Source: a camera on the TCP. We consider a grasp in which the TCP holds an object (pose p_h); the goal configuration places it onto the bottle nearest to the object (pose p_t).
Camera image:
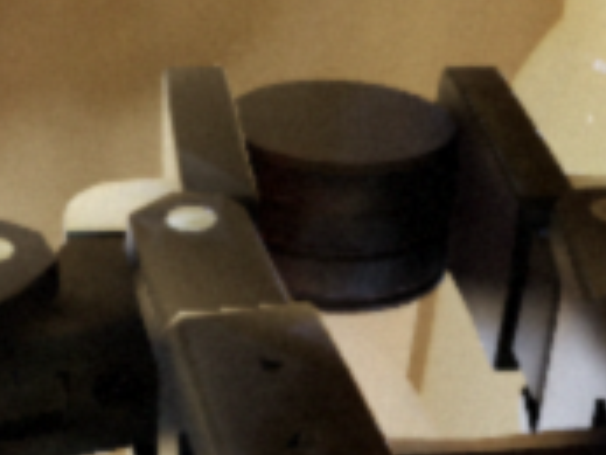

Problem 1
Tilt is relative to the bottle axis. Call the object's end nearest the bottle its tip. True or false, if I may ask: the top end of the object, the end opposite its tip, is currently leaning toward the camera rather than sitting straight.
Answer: False
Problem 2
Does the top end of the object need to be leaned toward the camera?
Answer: Yes
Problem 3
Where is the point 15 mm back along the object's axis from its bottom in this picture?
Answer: (338, 148)
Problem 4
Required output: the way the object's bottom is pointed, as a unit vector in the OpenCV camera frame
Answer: [-0.02, 0.97, 0.26]
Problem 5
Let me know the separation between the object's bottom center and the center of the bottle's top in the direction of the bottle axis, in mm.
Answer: 7.4 mm
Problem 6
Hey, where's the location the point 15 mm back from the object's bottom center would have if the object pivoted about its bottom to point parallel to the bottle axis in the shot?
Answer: (340, 158)
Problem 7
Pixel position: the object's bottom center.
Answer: (330, 258)
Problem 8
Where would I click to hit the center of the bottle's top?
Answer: (324, 283)
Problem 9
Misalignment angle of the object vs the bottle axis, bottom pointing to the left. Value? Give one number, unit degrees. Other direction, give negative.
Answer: -2
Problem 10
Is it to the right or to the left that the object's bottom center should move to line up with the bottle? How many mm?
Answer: Left, 0.4 mm
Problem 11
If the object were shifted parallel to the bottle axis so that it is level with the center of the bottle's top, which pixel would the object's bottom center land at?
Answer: (325, 303)
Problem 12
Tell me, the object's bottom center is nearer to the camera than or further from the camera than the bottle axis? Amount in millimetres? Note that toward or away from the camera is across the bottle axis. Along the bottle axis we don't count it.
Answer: Nearer, 4.2 mm
